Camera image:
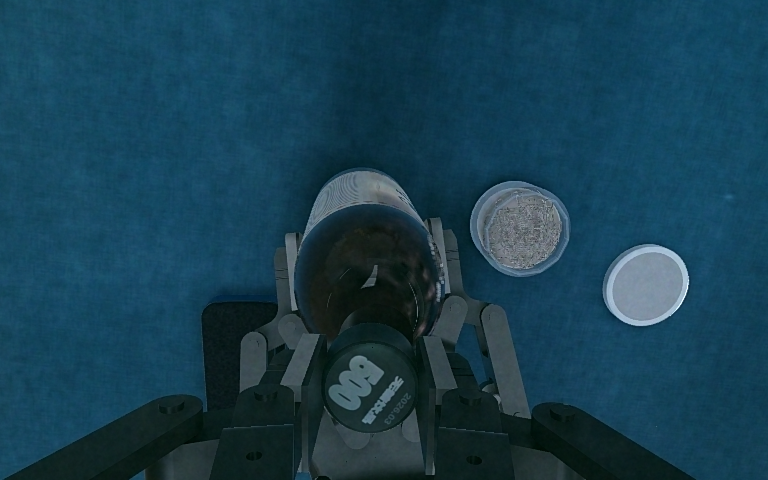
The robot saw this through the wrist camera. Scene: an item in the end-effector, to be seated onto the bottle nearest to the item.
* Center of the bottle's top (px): (376, 339)
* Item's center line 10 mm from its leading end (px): (370, 380)
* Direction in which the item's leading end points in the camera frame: [-0.01, -0.19, 0.98]
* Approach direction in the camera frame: [-0.07, -0.25, 0.97]
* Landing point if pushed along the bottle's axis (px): (370, 353)
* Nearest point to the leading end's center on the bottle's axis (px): (377, 351)
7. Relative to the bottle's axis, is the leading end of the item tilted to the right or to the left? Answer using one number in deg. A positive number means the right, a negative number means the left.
3
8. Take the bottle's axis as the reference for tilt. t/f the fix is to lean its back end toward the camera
false
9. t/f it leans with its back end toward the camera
true
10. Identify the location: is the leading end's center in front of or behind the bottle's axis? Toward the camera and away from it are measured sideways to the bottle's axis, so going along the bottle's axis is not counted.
Behind
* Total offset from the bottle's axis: 5.2 mm
